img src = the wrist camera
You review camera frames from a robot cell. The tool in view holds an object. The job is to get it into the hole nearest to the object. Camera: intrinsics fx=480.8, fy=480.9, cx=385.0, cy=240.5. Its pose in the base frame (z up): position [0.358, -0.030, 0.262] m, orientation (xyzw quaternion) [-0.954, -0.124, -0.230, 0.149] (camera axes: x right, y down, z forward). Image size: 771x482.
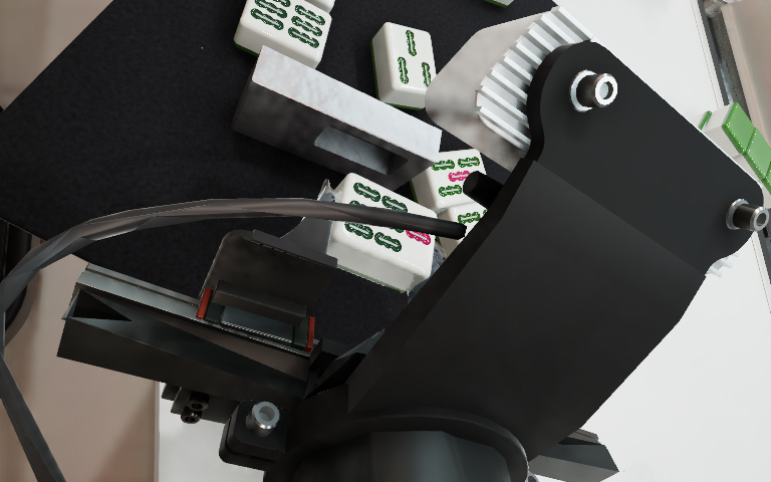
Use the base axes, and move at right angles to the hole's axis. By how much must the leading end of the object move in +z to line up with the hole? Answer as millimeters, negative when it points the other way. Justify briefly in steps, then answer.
Move right ≈ -15.5 mm, along [0.93, 0.00, 0.37]
Move away from the camera ≈ 25.7 mm, along [0.37, 0.00, -0.93]
z: -15.5 × 0.37 + 25.7 × -0.93 = -29.6 mm
=> -29.6
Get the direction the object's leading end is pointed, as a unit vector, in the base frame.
[0.09, 0.98, -0.18]
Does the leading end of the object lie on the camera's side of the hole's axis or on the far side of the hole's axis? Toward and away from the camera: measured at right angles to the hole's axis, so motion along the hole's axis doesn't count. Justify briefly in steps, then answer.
Leading end at (384, 203), hole at (360, 151)
Gap along the axis ≈ 37.0 mm
Pushed straight in, it lands at (397, 131)
Its miss has a component of 27.9 px towards the camera
Scale that way ≈ 1.09 px/mm
Offset = 27.9 / 1.09 = 25.6 mm
=> Camera's side
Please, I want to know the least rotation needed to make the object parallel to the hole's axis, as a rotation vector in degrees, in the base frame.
[11, 0, 5]
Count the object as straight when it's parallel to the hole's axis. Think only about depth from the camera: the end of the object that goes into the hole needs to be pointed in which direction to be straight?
Toward the camera
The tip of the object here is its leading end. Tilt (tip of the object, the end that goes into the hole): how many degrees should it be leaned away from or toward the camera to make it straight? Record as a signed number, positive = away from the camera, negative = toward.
-12°
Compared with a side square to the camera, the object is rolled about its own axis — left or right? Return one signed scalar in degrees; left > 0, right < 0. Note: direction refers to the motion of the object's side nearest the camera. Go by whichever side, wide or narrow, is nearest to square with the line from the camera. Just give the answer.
-23
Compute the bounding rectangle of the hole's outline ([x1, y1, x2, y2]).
[311, 124, 410, 175]
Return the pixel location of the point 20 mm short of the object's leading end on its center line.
(376, 241)
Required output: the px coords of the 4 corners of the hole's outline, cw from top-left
(328, 124), (410, 159), (388, 175), (311, 144)
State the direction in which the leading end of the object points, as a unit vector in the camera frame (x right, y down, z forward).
[0.15, -0.84, 0.52]
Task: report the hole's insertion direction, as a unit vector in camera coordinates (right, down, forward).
[0.17, -0.92, 0.34]
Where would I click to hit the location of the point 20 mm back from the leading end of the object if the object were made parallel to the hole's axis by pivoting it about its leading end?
(376, 245)
